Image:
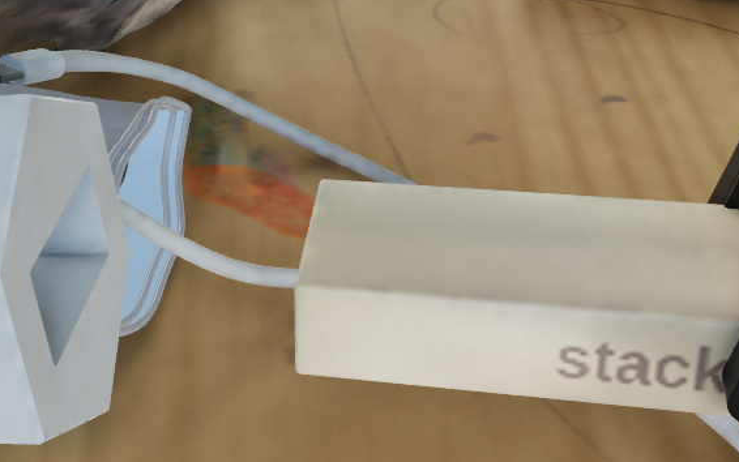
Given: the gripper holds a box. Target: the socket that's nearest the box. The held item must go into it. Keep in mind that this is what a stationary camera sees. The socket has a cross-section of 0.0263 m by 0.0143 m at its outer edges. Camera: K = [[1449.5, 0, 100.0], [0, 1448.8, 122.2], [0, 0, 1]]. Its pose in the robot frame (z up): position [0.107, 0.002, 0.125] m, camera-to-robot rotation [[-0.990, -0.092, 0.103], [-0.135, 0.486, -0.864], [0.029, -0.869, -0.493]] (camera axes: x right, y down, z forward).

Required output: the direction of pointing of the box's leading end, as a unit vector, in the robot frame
[0.99, -0.12, -0.11]
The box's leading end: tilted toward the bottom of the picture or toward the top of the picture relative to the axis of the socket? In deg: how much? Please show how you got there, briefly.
Leading end at [307, 272]
30 mm back along its center line: [566, 292]
If it were straight, that would be at [566, 267]
The difference has a component of 26.2 px toward the bottom of the picture
At about 8.71 px/mm, that's 26.2 / 8.71 = 3.0 mm
Its back end leans asin(3.0 / 30) = 6° that way, so its leading end points toward the top of the picture
=> Up, 6°
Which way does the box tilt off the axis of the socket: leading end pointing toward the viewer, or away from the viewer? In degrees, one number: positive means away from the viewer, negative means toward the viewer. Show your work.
If it were straight, the box would be seen about 79° from end-on
It's seen about 84° from end-on
Its back end leans 84 - 79 = 5° away from the viewer, so its leading end points toward the viewer
=> -5
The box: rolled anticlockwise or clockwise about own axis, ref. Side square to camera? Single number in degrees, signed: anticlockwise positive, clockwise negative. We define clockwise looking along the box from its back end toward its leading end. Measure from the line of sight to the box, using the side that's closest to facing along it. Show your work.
Across its leading end, its midline runs from [307, 228] to [308, 314]
Square to the camera, that would run from [311, 220] to [304, 324]
So it's rolled about 34° anticlockwise
=> +34
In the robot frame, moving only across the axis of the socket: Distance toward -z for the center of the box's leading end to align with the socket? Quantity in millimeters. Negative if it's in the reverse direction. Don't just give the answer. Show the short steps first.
Move toward the bottom of the picture ≈ -1.9 mm, along [-0.12, 0.57, -0.81]
Move away from the viewer ≈ 0.8 mm, along [-0.24, -0.81, -0.53]
z: -1.9 × -0.81 + 0.8 × -0.53 = 1.1 mm
=> -1.1
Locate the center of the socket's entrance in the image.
[72, 261]
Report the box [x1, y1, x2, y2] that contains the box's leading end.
[293, 176, 320, 375]
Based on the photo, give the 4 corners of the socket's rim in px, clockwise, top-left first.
[89, 163], [109, 252], [54, 369], [29, 272]
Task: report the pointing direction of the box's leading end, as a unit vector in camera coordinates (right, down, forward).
[-0.97, -0.05, 0.25]
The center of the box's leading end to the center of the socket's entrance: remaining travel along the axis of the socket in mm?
30.8 mm
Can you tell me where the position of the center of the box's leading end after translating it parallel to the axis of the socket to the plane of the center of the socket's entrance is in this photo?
[70, 276]
